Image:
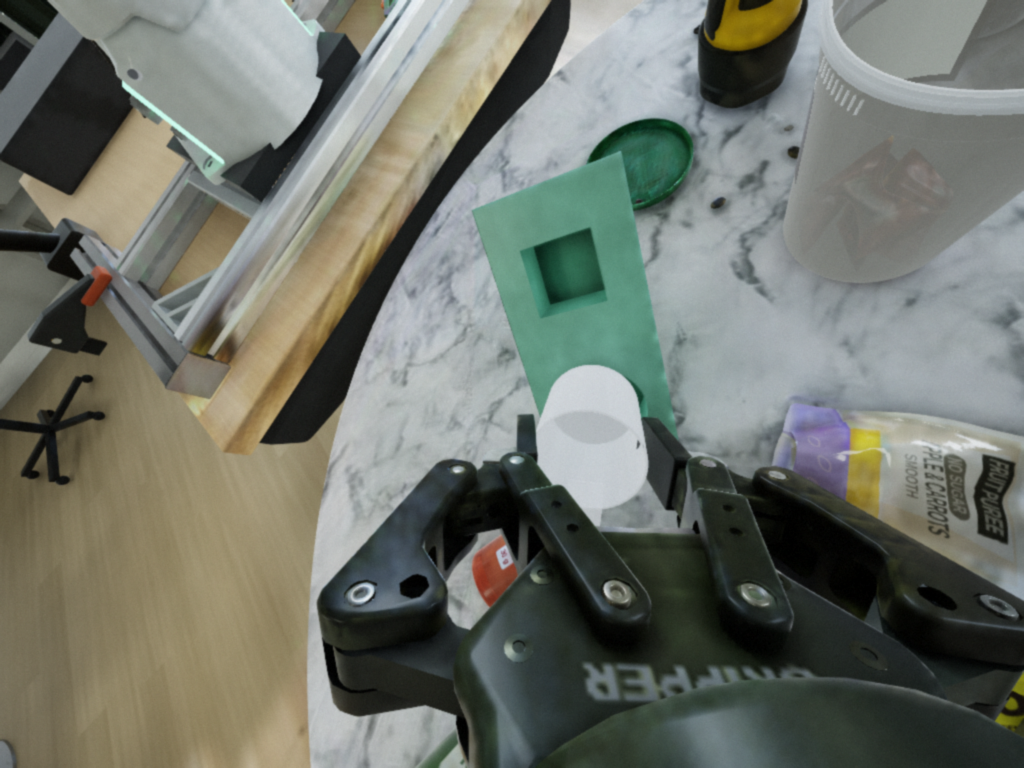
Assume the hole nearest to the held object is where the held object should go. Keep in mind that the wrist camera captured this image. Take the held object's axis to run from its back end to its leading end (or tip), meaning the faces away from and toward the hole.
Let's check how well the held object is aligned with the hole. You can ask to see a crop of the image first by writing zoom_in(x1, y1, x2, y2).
zoom_in(460, 310, 680, 530)
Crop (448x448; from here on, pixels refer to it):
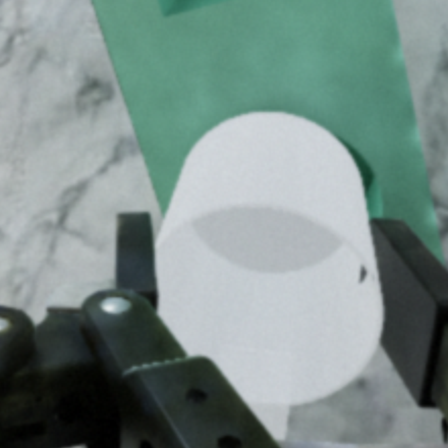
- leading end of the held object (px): x=269, y=195
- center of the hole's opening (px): x=285, y=208
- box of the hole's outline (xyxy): [195, 121, 382, 286]
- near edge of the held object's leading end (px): x=279, y=110
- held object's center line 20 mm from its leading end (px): x=265, y=234
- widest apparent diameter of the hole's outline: 188 px
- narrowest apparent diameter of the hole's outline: 163 px
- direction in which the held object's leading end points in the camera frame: [0.23, -0.40, 0.89]
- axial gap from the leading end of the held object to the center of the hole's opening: 2.1 mm
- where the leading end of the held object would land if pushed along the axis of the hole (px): x=269, y=191
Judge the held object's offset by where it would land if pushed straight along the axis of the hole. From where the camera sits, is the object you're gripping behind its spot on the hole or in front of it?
In front
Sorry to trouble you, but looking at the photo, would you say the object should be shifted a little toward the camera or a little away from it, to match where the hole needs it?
away
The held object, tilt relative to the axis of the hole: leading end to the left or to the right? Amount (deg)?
left, 1°
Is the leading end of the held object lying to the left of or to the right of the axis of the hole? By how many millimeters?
left, 4.5 mm
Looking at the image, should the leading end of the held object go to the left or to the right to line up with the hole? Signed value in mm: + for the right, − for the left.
4.5
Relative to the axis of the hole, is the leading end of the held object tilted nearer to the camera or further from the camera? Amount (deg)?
further, 1°
